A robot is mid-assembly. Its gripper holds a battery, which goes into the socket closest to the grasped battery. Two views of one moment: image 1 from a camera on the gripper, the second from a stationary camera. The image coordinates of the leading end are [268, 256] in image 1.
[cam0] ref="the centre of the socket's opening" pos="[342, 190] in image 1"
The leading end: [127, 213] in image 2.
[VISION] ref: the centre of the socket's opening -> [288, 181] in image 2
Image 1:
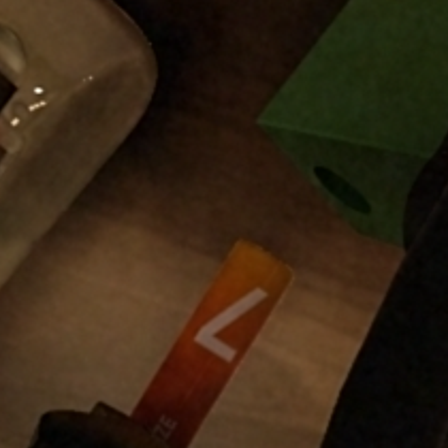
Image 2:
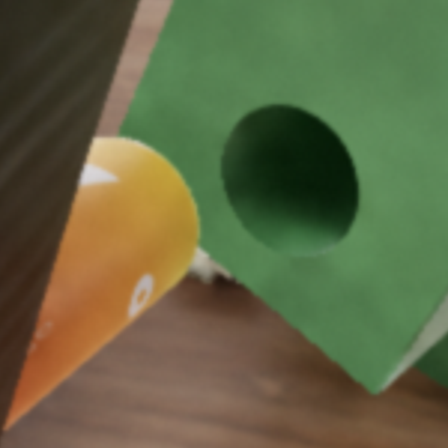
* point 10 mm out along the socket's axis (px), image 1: [300, 243]
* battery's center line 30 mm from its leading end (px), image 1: [162, 425]

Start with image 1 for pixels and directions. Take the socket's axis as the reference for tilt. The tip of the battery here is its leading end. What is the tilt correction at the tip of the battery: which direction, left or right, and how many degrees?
Right, 6°

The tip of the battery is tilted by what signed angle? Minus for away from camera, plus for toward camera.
+4°

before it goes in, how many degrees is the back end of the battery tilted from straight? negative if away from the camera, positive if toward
-4°

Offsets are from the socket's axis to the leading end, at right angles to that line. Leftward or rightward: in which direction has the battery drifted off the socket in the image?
Leftward

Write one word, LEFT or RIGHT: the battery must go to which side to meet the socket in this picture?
RIGHT
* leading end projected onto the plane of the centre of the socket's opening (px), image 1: [330, 176]

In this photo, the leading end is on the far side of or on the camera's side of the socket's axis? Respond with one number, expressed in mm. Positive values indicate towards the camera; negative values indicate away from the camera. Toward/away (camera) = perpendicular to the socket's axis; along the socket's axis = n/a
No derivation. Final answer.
2

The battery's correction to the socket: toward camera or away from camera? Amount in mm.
Away from camera, 2 mm.
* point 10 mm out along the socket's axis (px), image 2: [210, 222]
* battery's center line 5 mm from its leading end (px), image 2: [85, 244]
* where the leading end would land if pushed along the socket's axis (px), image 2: [254, 153]

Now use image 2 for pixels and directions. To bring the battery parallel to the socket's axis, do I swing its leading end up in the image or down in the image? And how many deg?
down, 6 deg
